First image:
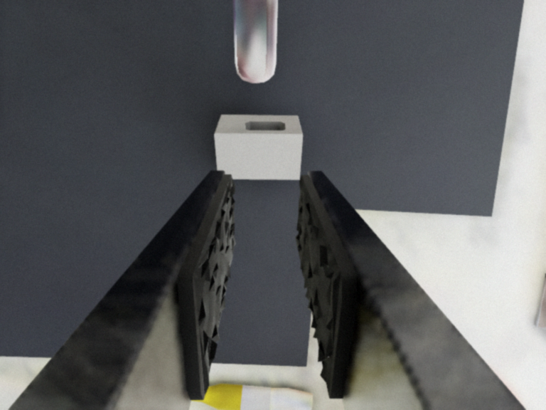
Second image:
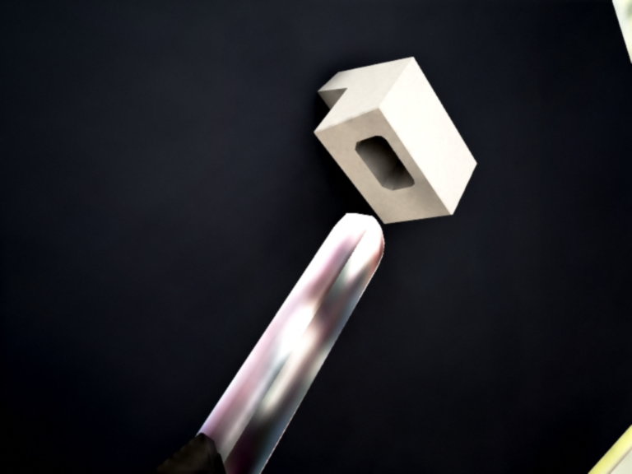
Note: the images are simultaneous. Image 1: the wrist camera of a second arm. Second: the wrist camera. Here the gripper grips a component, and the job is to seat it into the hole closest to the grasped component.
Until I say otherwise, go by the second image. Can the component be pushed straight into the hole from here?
No. Turn the component 20 deg counterclockwise, as seen from its back end. Shift the component 5.7 mm left. Then slide it straight in.
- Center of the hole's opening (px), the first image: [265, 125]
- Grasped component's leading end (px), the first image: [255, 81]
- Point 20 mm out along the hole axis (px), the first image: [265, 86]
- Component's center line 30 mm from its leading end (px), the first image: [255, 8]
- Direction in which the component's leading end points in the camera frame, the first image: [-0.03, 0.84, 0.54]
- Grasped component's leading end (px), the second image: [369, 225]
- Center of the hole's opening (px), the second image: [384, 164]
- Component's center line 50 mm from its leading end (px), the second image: [278, 374]
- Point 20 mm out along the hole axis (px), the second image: [356, 208]
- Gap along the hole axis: 22.8 mm
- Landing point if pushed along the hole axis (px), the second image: [399, 173]
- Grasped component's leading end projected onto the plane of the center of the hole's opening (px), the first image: [256, 127]
